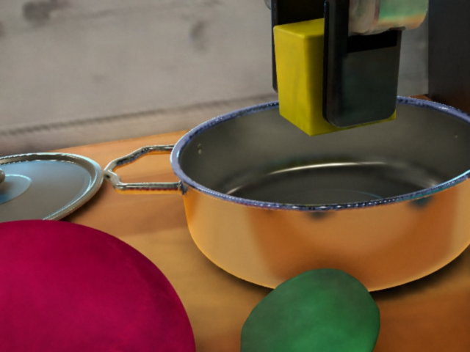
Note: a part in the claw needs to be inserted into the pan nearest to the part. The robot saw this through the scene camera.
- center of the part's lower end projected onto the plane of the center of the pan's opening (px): (335, 129)
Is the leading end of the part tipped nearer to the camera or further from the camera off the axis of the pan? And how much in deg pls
0°
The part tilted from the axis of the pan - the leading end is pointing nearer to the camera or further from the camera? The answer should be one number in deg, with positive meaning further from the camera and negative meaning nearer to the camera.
0
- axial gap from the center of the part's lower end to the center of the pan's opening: 4.0 mm
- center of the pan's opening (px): (324, 137)
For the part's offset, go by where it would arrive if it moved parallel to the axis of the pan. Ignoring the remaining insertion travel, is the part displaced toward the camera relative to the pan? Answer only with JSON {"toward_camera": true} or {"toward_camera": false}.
{"toward_camera": false}
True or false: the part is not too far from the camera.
False
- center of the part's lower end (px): (334, 117)
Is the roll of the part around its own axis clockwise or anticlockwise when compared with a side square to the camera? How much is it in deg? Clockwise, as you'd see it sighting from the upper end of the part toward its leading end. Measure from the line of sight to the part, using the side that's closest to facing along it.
anticlockwise, 23°
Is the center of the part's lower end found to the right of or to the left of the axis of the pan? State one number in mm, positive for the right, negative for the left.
3.4
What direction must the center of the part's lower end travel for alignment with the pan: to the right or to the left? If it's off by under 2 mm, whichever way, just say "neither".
left
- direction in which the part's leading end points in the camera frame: [0.12, 0.92, 0.38]
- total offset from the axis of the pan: 7.6 mm
